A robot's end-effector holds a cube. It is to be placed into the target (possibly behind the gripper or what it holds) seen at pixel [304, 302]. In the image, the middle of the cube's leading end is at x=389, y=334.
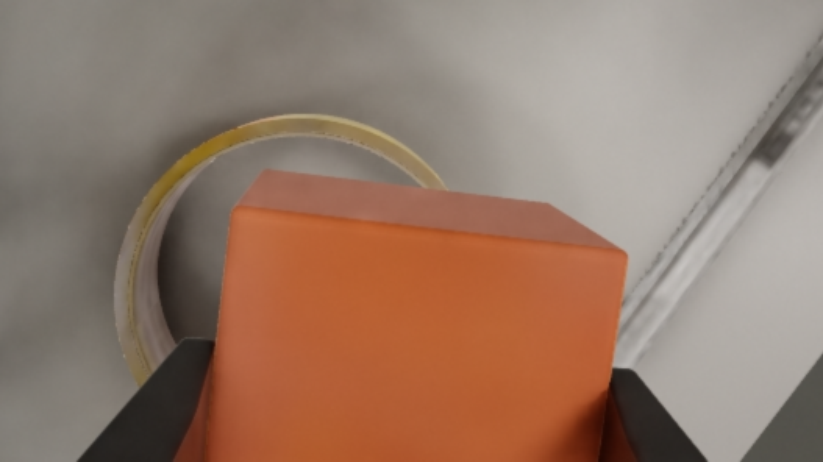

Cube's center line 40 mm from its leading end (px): x=404, y=412
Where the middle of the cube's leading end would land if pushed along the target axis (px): x=379, y=261
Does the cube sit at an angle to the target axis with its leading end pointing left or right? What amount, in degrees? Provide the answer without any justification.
Left, 1°
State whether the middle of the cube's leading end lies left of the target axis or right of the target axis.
Right
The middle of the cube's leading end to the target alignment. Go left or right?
Left
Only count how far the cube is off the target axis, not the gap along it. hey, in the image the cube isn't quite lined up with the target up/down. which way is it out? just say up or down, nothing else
up
